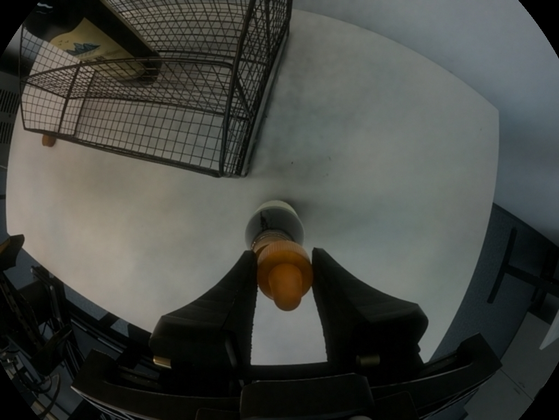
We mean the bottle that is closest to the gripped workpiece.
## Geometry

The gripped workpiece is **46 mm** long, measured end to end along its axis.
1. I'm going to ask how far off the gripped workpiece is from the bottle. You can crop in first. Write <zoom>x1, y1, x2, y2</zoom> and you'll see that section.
<zoom>220, 230, 350, 360</zoom>
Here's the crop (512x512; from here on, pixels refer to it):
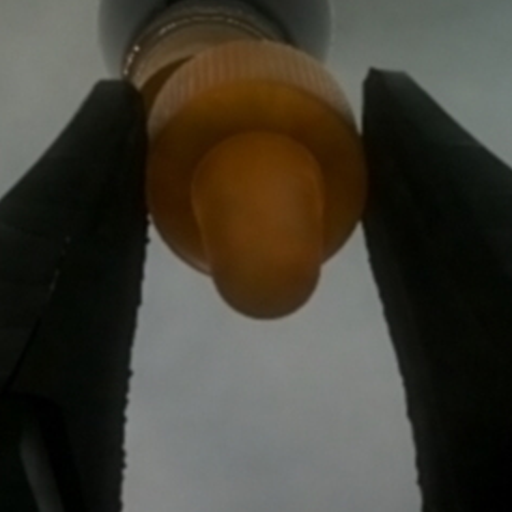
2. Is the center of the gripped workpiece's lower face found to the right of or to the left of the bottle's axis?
right
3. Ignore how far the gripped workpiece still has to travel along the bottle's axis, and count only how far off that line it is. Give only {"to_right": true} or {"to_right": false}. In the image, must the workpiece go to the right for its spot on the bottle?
{"to_right": false}
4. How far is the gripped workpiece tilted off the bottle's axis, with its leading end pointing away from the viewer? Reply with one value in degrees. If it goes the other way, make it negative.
1
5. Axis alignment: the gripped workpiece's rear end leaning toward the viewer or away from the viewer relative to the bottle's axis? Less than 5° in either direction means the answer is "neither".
neither
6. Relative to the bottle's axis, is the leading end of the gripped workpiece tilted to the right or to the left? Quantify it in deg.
1° left
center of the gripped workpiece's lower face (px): [251, 139]
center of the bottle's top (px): [207, 132]
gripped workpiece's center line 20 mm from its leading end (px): [257, 191]
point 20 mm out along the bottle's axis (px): [203, 185]
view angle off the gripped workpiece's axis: 20°
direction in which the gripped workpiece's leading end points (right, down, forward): [-0.02, -0.10, 1.00]
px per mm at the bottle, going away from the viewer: 6.0
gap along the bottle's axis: 3.9 mm
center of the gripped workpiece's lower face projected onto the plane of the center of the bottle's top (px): [250, 130]
